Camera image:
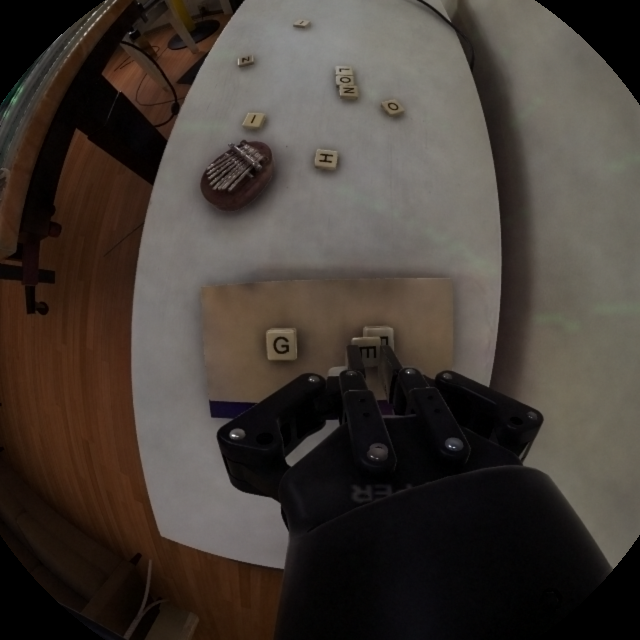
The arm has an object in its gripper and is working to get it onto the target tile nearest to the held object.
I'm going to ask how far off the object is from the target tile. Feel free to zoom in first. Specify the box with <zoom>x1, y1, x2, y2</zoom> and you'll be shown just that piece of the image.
<zoom>310, 300, 410, 400</zoom>
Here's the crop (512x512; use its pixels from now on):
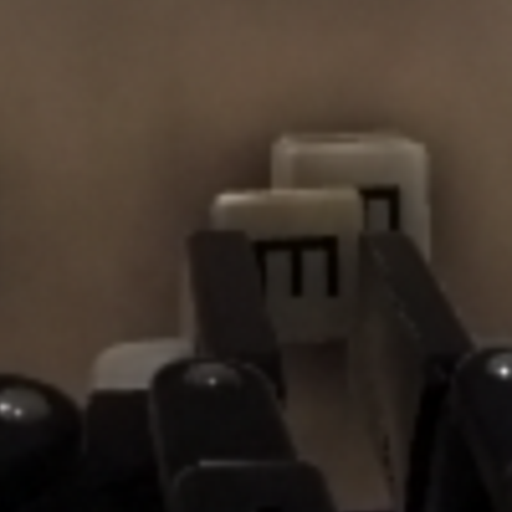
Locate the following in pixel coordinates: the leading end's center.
(287, 263)
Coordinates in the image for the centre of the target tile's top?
(359, 217)
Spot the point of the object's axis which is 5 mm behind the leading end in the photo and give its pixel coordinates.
(292, 269)
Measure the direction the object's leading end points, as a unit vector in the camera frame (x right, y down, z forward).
[0.03, -0.04, 1.00]
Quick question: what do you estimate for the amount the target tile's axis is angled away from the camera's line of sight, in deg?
13°
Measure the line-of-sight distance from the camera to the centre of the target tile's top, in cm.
18.2 cm
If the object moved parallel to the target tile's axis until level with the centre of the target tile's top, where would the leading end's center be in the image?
(284, 260)
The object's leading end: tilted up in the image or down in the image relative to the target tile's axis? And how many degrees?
Unclear from this view: probably between 11° up and 21° down. I'd look again from closer, or from another side.
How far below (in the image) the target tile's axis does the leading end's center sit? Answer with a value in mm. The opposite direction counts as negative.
5.7
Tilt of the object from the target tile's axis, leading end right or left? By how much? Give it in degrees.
Unclear from this view: probably between 22° left and 10° right. A closer look or another angle would help.
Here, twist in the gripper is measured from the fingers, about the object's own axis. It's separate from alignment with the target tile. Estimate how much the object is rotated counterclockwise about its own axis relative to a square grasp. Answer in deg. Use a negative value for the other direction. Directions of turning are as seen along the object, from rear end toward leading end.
3
